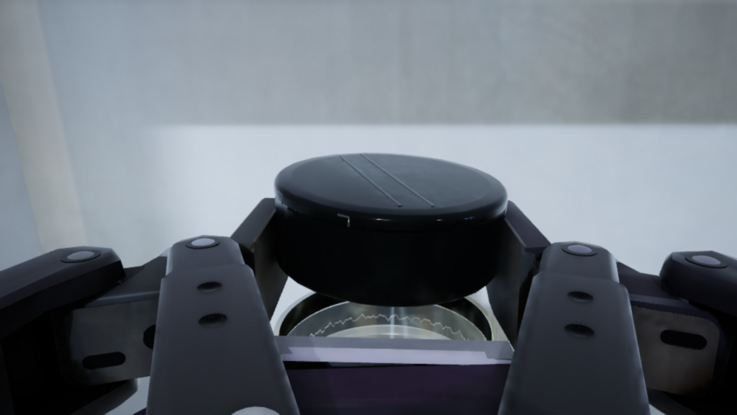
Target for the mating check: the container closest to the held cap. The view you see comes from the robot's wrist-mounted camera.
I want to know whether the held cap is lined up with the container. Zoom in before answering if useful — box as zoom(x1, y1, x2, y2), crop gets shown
zoom(170, 15, 570, 415)
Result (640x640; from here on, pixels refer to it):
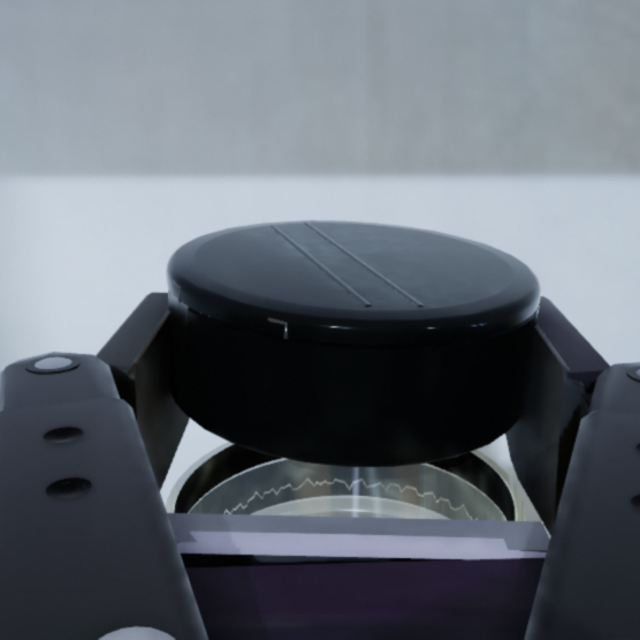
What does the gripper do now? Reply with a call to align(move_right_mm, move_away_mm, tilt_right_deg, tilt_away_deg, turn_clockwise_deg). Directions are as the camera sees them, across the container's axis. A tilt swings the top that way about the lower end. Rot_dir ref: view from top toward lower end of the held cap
align(-0.5, -19.5, -4, 0, 0)
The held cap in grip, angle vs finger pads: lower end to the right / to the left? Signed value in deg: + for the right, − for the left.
-2
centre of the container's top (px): (343, 496)
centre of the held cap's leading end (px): (345, 379)
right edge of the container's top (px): (524, 495)
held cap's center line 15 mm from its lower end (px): (351, 287)
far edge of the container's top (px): (342, 417)
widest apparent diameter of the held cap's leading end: 357 px
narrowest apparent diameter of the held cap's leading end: 147 px
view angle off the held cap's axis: 66°
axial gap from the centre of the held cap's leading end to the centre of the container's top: 9 mm
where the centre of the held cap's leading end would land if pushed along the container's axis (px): (346, 431)
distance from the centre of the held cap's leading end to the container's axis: 20 mm
